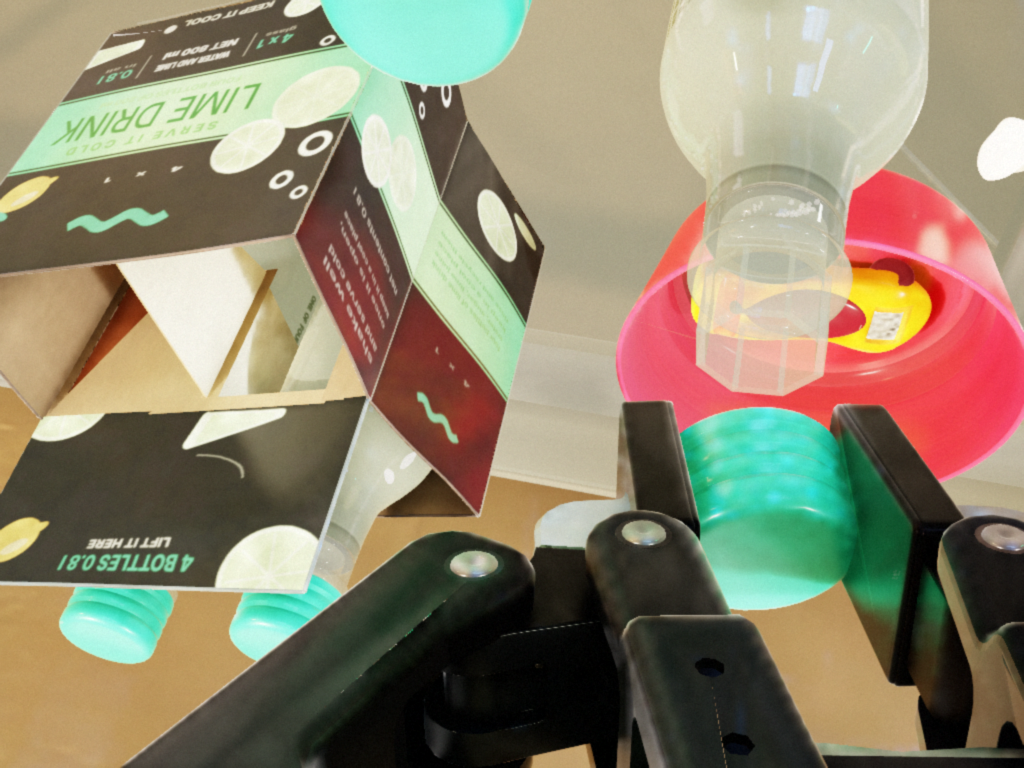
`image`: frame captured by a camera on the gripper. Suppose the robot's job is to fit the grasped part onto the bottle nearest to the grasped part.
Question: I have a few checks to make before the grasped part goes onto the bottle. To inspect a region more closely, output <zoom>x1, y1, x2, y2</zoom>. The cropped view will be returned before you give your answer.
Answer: <zoom>570, 260, 960, 650</zoom>
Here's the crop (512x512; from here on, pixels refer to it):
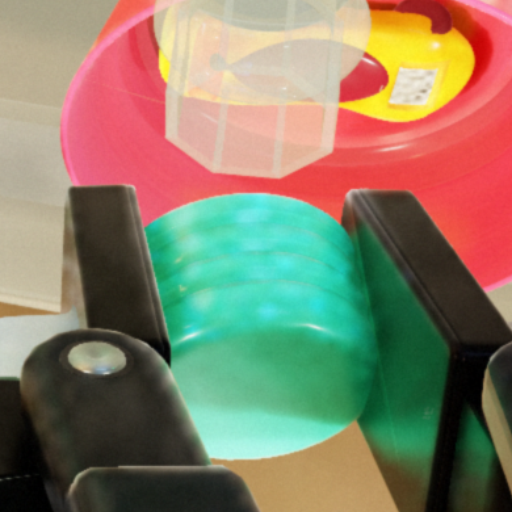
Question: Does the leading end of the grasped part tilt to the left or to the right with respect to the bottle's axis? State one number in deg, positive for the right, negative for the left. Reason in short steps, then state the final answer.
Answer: Leading end at (232, 268)
10 mm back along its center line: (245, 342)
If it were straight, that would be at (223, 345)
The difference has a component of 21.7 px to the right
At about 9.82 px/mm, that's 21.7 / 9.82 = 2.2 mm
Its back end leans asin(2.2 / 10) = 13° that way, so its leading end points to the left
Answer: -13
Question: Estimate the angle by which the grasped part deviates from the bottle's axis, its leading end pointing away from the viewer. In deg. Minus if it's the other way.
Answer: 4
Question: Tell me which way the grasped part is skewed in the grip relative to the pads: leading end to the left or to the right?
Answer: left
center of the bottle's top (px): (249, 122)
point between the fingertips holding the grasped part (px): (234, 266)
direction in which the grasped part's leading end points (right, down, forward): [0.00, -0.73, 0.68]
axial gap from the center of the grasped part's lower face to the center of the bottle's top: 19.3 mm
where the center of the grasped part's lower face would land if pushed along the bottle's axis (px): (247, 134)
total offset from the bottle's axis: 2.0 mm
